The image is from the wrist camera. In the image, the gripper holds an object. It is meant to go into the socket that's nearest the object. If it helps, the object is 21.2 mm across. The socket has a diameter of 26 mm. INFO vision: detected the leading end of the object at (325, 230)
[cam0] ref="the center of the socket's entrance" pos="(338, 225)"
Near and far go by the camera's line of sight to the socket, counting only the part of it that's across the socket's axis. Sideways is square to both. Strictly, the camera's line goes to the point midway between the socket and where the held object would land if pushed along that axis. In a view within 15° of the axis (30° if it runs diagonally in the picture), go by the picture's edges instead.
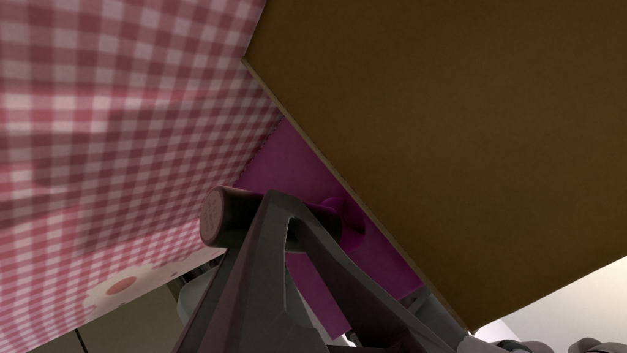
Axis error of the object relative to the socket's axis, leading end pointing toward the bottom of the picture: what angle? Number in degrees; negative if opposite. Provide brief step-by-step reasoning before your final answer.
Leading end at (325, 230)
50 mm back along its center line: (219, 216)
If it were straight, that would be at (242, 275)
The difference has a component of 64.4 px toward the top of the picture
At about 3.03 px/mm, that's 64.4 / 3.03 = 21.3 mm
Its tail end leans asin(21.3 / 50) = 25° that way, so its leading end points toward the bottom of the picture
Answer: +25
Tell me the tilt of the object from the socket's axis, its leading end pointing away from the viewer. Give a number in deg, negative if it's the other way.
-5
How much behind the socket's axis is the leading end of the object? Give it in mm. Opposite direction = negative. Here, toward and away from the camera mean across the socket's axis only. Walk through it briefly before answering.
Leading end at (325, 230), socket at (338, 225)
Gap along the axis ≈ 5.4 mm
Pushed straight in, it lands at (331, 227)
Its miss has a component of 7.5 px away from the viewer
Scale that way ≈ 1.81 px/mm
Offset = 7.5 / 1.81 = 4.1 mm
Answer: +4.1
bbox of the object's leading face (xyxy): [309, 207, 342, 254]
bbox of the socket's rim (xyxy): [314, 197, 365, 253]
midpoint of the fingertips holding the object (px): (267, 213)
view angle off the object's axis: 47°
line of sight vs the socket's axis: 34°
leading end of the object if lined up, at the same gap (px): (332, 228)
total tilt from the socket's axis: 26°
